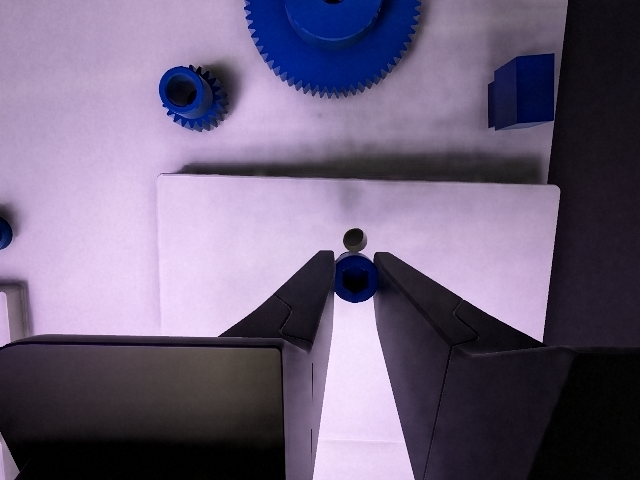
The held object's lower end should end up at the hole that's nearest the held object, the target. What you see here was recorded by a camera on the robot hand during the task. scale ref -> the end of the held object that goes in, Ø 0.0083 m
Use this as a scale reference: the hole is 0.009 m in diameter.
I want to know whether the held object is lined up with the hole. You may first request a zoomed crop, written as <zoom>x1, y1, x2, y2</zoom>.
<zoom>300, 200, 400, 300</zoom>
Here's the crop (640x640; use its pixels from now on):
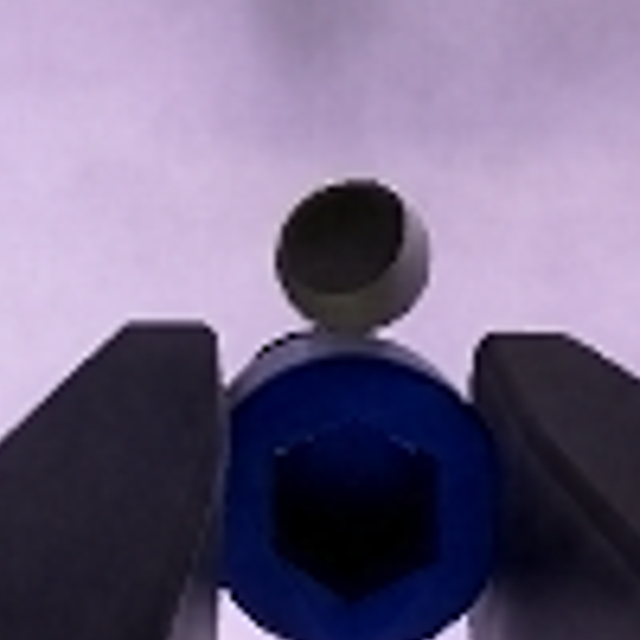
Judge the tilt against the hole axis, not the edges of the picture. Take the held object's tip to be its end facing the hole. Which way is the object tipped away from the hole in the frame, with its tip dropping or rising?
dropping
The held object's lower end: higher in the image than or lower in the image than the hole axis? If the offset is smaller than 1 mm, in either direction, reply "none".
Lower
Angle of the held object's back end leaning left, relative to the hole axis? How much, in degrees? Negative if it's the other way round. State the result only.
+1
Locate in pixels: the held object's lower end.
(313, 406)
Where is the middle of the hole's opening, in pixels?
(353, 257)
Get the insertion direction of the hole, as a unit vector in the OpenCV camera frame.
[0.01, -0.15, 0.99]
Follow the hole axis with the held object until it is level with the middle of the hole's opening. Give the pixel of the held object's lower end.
(295, 347)
